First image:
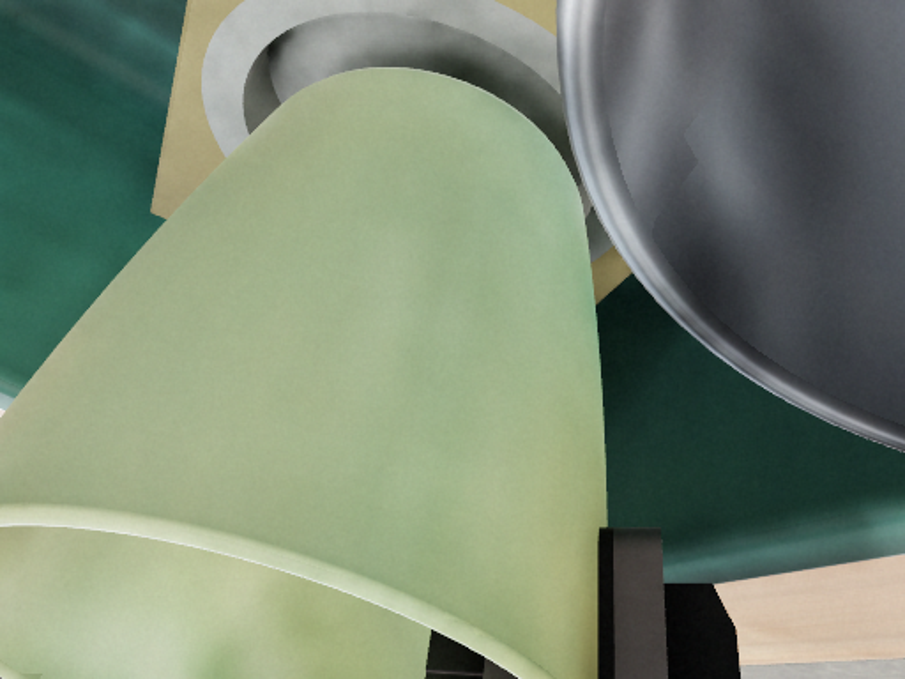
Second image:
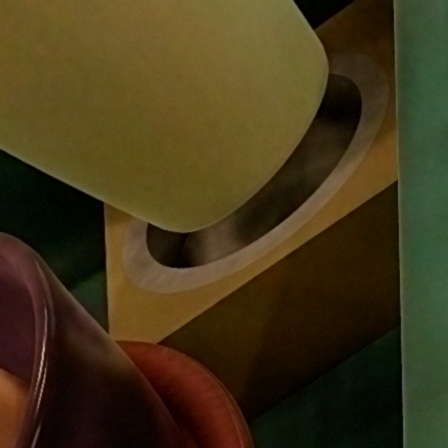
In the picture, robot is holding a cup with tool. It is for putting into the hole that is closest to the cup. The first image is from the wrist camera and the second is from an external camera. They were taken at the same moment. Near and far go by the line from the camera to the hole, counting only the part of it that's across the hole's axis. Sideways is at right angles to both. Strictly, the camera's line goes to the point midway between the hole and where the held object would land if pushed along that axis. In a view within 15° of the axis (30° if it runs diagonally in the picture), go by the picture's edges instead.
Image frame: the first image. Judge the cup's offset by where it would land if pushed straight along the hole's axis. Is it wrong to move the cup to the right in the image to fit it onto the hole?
Yes
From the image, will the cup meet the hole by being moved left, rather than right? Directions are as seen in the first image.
Yes
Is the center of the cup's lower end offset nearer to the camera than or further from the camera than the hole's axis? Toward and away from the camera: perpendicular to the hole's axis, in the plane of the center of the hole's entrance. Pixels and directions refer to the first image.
further
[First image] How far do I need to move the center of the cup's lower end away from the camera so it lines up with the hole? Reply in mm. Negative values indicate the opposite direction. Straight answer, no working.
-2.8
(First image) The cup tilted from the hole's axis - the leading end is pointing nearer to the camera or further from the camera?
further
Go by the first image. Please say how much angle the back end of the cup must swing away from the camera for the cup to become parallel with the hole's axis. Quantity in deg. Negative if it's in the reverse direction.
+8
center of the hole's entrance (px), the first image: x=416, y=158
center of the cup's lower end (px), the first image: x=420, y=199
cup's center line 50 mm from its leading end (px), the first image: x=332, y=457
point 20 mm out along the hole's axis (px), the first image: x=382, y=256
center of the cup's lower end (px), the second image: x=244, y=138
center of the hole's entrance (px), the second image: x=251, y=167
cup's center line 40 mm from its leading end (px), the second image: x=111, y=24
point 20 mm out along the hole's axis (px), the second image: x=196, y=104
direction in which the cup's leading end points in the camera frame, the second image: [0.69, 0.57, 0.45]
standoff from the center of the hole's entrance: 5.5 mm
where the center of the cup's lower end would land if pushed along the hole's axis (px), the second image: x=258, y=155
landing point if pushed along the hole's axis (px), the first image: x=429, y=174
